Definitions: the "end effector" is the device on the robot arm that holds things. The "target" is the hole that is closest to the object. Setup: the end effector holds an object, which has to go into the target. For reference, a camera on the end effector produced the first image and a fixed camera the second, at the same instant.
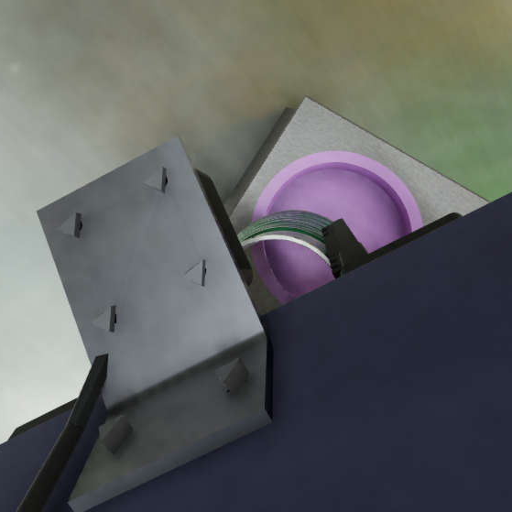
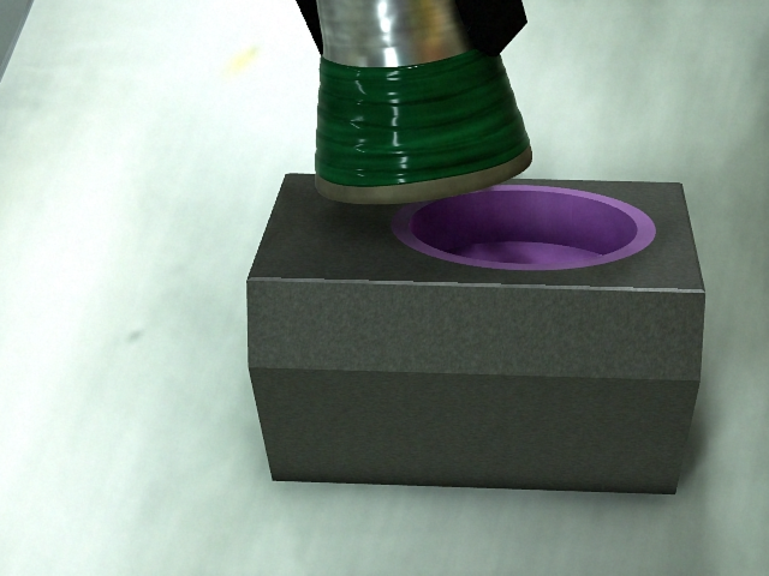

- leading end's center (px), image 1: [294, 287]
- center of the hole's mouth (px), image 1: [336, 235]
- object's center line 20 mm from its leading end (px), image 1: [288, 294]
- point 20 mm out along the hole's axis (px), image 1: [341, 231]
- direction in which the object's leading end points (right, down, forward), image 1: [0.14, 0.10, 0.99]
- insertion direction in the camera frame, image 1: [0.03, 0.21, 0.98]
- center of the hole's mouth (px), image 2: [523, 225]
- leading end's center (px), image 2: [424, 173]
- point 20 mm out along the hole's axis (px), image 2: [525, 152]
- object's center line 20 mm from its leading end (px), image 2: [414, 99]
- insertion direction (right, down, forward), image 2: [0.00, 0.94, 0.35]
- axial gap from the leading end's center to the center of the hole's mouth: 12 mm
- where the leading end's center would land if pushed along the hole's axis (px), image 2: [423, 218]
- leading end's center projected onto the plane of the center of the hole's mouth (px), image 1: [294, 287]

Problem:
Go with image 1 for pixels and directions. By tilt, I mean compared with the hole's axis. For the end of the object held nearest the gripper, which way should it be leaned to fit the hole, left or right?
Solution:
right

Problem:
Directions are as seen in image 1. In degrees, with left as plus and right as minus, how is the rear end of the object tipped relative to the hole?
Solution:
+6°

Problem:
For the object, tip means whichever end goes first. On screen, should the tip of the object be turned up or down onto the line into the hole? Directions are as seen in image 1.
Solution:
down

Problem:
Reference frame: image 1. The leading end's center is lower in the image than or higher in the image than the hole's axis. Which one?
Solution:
lower

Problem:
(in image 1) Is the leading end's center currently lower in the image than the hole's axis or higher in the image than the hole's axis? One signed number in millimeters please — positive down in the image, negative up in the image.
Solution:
20
